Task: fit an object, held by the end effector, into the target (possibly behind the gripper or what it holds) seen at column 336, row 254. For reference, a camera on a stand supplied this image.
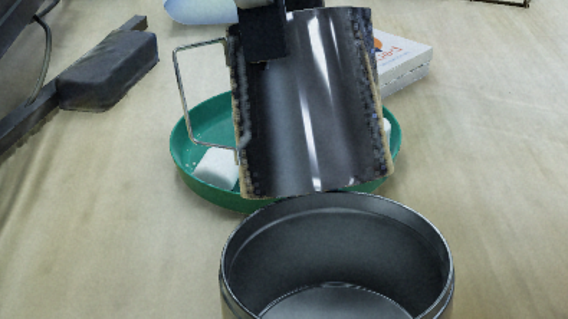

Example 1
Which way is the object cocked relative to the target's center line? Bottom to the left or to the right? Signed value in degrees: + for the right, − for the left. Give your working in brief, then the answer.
Bottom at x=317, y=182
50 mm back along its center line: x=301, y=86
If it were straight, that would be at x=316, y=96
The difference has a component of 15.4 px to the left
At about 1.99 px/mm, that's 15.4 / 1.99 = 7.7 mm
Its top leans asin(7.7 / 50) = 9° that way, so its bottom points to the right
=> 9
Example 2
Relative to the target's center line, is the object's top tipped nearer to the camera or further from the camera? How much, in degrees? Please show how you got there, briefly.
If it were straight, the object would be seen about 57° from end-on
It's seen about 83° from end-on
Its top leans 83 - 57 = 26° further from the camera, so its bottom points nearer to the camera
=> Further, 26°
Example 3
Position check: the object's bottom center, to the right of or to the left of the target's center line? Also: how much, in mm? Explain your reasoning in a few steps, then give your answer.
Bottom at x=317, y=182, target at x=336, y=254
Gap along the axis ≈ 22.1 mm
Pushed straight in, it lands at x=318, y=218
Its miss has a component of 17.3 px to the left
Scale that way ≈ 1.97 px/mm
Offset = 17.3 / 1.97 = 8.8 mm
=> Left, 8.8 mm
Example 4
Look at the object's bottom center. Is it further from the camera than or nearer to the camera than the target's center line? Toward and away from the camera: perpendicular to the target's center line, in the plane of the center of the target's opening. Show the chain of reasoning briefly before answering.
Bottom at x=317, y=182, target at x=336, y=254
Gap along the axis ≈ 22.1 mm
Pushed straight in, it lands at x=318, y=218
Its miss has a component of 36.5 px further from the camera
Scale that way ≈ 1.22 px/mm
Offset = 36.5 / 1.22 = 29.9 mm
=> Further
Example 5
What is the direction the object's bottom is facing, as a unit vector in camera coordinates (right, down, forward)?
[0.16, 0.99, -0.04]
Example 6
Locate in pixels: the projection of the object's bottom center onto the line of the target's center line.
x=335, y=217
